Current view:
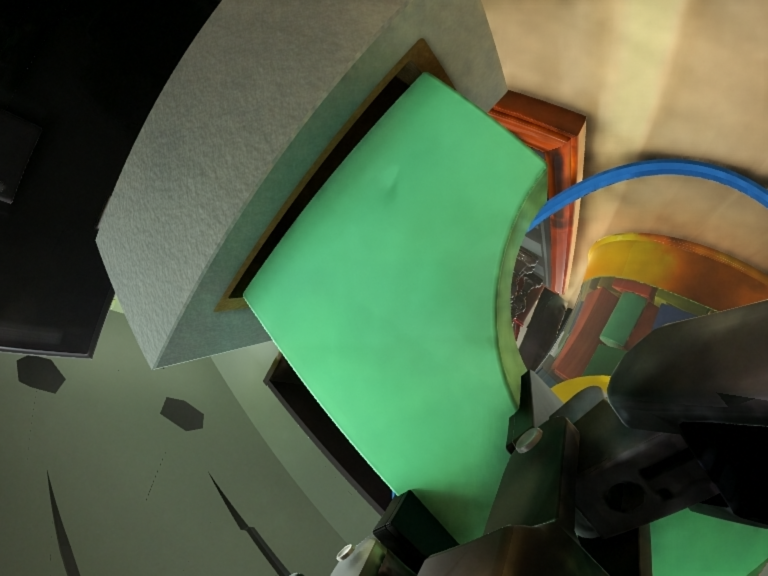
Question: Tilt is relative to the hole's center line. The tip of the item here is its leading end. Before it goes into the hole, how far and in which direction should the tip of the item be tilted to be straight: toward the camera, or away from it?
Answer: 2° toward the camera

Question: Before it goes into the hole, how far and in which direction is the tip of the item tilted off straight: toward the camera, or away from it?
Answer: 2° away from the camera

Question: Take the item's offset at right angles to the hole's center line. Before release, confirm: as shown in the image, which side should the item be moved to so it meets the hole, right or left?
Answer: Left

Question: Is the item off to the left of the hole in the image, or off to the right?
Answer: It's off to the right.
